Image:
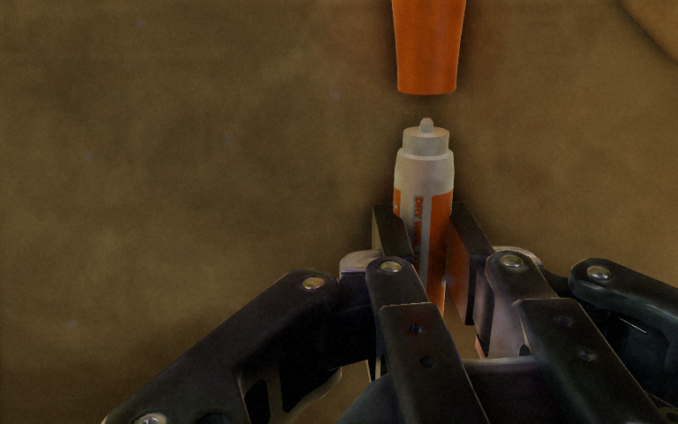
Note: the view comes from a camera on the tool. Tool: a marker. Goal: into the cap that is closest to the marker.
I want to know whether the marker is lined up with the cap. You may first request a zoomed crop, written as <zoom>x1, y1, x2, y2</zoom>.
<zoom>340, 60, 550, 270</zoom>
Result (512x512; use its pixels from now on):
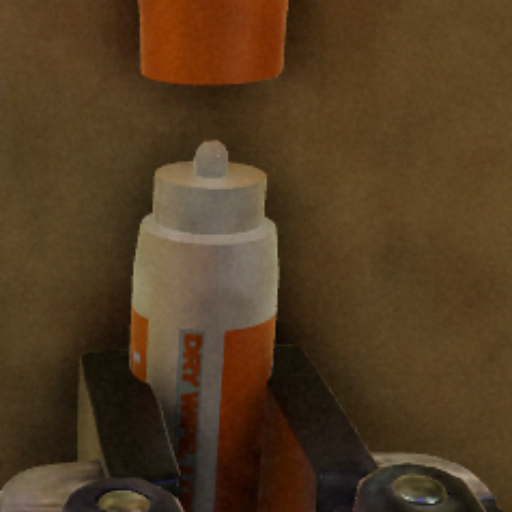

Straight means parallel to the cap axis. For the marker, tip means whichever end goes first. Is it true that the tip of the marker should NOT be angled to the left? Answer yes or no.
no

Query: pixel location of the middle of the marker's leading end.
(212, 140)

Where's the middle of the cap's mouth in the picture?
(211, 70)

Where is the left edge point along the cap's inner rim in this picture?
(147, 71)

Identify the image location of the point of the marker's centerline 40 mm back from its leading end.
(194, 454)

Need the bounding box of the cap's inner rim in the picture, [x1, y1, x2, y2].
[148, 58, 275, 83]

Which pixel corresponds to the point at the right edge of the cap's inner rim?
(276, 69)

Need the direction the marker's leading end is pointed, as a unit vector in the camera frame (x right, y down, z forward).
[-0.01, -0.92, -0.40]

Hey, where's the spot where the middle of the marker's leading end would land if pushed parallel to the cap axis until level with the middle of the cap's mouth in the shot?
(214, 67)

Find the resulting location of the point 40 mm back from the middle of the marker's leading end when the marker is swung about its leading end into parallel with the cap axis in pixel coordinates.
(204, 452)
